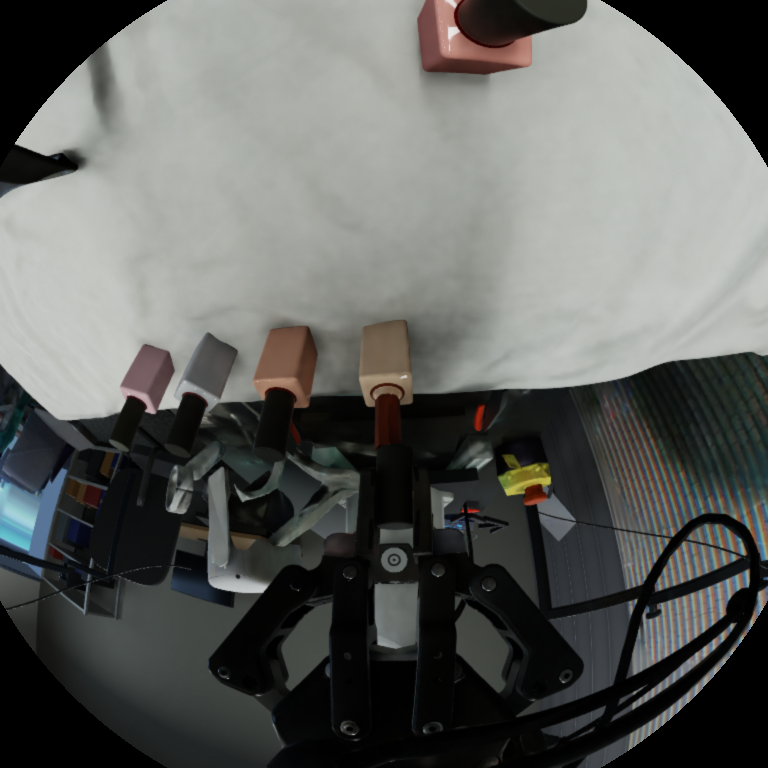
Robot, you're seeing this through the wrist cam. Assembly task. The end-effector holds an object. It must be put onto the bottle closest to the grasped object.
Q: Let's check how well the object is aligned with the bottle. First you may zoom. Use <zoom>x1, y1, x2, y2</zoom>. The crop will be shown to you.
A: <zoom>320, 410, 450, 540</zoom>
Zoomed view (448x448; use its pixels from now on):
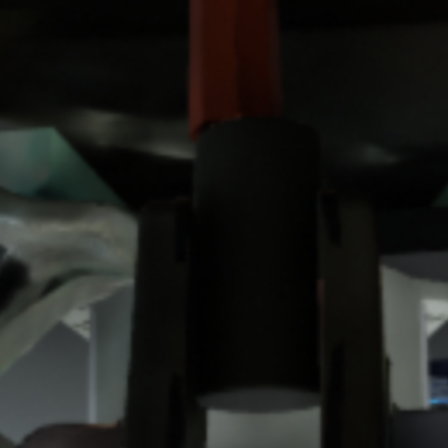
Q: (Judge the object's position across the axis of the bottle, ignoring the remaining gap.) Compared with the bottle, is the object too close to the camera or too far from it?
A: Too close
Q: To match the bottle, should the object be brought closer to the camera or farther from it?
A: Farther
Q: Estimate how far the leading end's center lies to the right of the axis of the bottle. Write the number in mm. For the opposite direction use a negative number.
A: 3.1
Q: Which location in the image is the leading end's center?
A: (259, 142)
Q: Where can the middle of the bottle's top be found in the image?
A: (235, 136)
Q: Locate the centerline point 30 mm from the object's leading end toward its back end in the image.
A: (261, 365)
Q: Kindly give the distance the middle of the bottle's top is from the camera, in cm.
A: 14.3 cm
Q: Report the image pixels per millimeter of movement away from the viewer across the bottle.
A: 3.2
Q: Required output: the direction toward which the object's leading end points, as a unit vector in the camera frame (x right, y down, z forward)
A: [0.01, -0.79, 0.61]
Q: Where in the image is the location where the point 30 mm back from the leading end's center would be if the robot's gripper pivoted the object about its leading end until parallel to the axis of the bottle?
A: (265, 364)
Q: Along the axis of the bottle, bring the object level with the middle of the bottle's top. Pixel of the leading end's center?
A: (258, 125)
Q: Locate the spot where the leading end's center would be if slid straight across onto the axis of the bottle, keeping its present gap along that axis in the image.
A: (236, 153)
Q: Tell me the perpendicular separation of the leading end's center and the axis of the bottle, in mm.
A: 4.5 mm
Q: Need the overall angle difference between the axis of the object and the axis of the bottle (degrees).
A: 1°
